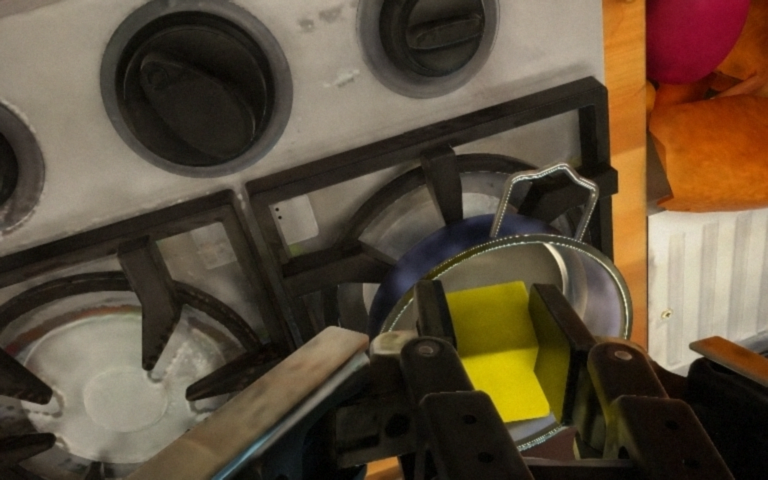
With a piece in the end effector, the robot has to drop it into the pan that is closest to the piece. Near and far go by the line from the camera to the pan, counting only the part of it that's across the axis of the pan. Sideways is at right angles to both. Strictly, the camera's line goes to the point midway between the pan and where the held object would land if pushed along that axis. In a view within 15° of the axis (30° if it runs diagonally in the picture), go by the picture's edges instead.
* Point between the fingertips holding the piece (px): (484, 309)
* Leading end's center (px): (480, 322)
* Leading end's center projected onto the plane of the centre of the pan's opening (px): (470, 306)
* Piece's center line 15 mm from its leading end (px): (487, 356)
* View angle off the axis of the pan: 46°
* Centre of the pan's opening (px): (505, 359)

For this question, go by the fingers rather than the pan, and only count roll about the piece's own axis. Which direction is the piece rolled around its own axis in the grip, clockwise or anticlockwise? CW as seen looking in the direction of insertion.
Anticlockwise
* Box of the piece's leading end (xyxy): [427, 278, 529, 361]

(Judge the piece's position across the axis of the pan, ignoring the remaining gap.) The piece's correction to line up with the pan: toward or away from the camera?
Away

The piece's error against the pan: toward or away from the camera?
Toward

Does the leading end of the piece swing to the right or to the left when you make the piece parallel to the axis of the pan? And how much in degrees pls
14° left

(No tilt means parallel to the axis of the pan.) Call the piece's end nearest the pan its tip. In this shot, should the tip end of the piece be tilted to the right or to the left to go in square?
It should be tilted to the left.
